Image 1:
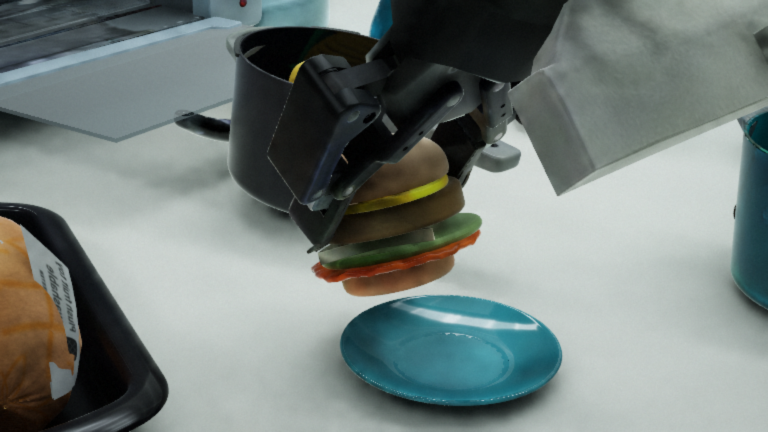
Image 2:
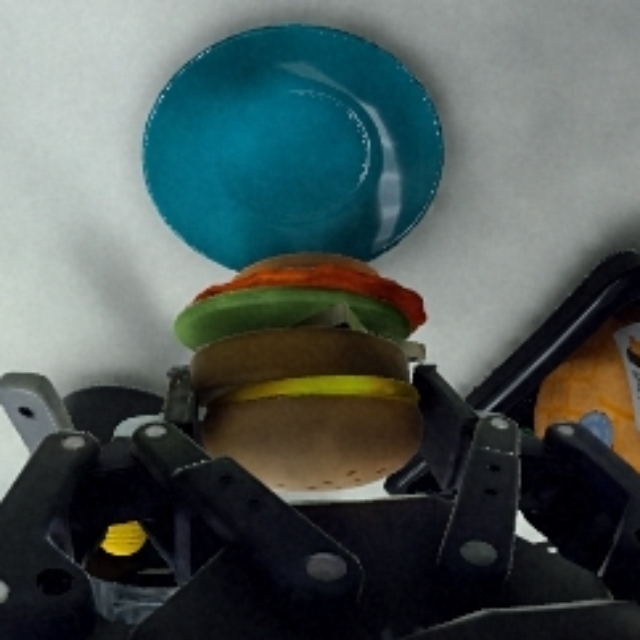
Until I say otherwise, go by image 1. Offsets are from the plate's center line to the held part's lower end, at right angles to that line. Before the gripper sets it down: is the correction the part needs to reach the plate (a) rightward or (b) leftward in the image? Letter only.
a

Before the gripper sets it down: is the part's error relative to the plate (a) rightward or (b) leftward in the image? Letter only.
b

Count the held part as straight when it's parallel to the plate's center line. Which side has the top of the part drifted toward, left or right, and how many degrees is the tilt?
Left, 16°

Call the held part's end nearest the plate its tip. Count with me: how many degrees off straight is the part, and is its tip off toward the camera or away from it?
13 degrees, toward the camera.

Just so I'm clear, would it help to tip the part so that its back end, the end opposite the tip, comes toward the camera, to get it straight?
Yes

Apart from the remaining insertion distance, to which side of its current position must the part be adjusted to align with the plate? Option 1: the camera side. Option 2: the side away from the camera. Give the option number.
1
